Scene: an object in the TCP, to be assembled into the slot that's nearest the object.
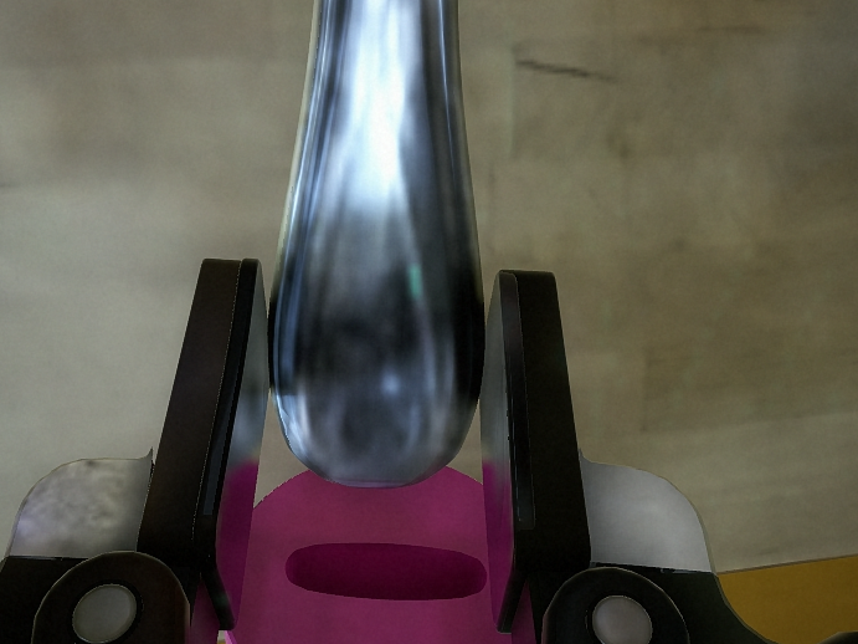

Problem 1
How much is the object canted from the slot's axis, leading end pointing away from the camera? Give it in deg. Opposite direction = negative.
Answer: -9
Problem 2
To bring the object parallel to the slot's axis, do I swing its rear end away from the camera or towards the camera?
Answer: towards
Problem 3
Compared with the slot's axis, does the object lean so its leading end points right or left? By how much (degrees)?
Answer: 1 deg right
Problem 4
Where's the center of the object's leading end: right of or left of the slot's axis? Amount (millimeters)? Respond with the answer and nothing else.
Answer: 3.1 mm left
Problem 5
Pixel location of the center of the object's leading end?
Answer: (371, 485)
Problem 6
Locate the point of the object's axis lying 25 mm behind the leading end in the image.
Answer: (377, 331)
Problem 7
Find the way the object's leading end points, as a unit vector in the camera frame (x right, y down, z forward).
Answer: [-0.05, 0.88, 0.48]
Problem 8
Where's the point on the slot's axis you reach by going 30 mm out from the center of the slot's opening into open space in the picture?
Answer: (396, 436)
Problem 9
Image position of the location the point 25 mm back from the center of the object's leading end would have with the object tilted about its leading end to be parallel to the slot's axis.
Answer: (378, 348)
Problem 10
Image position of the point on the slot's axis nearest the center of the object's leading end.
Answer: (393, 475)
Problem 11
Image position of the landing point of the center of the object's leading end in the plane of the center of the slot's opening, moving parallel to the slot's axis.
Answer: (366, 580)
